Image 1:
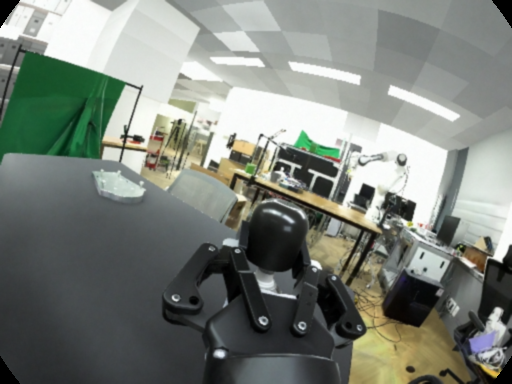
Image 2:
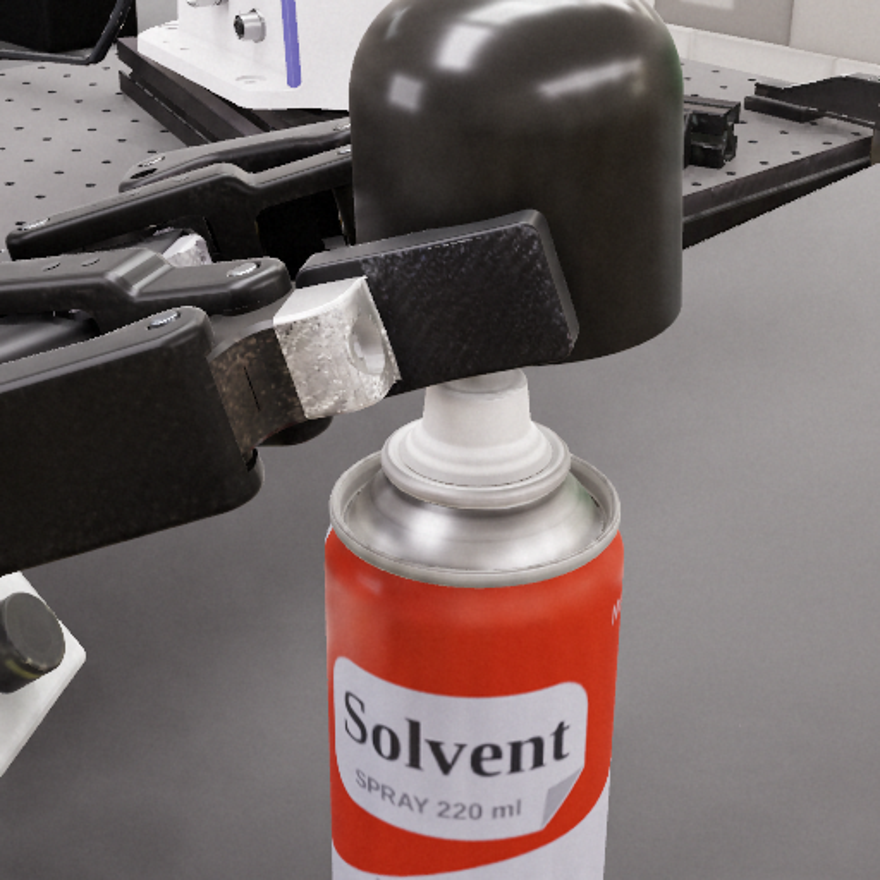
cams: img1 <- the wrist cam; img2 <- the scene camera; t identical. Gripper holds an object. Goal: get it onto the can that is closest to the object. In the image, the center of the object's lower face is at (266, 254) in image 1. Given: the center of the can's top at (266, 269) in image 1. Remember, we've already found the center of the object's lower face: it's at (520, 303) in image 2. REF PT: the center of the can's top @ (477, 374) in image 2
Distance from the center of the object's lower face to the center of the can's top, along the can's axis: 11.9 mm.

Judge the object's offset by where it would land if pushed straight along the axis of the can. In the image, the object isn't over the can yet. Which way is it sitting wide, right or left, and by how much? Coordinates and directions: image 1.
Left, 5 mm
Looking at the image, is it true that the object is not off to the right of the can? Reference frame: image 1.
Yes
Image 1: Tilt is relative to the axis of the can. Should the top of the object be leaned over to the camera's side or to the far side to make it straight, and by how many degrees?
To the far side, 3 degrees.
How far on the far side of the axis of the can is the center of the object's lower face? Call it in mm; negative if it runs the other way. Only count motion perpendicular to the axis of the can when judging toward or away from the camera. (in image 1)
5
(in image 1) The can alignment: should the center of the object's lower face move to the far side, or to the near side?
near side
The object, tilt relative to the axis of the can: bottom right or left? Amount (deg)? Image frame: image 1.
left, 1°
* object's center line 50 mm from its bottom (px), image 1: (286, 207)
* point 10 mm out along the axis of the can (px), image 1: (270, 260)
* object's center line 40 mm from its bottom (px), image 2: (514, 61)
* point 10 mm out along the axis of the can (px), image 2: (478, 319)
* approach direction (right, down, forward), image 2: [-0.01, 0.89, 0.45]
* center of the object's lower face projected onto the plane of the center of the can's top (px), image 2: (518, 369)
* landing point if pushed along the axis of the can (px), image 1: (262, 265)
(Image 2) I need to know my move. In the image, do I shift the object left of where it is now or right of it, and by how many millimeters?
Left of it, 7 mm
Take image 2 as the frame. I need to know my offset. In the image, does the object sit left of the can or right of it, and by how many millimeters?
Right of it, 7 mm
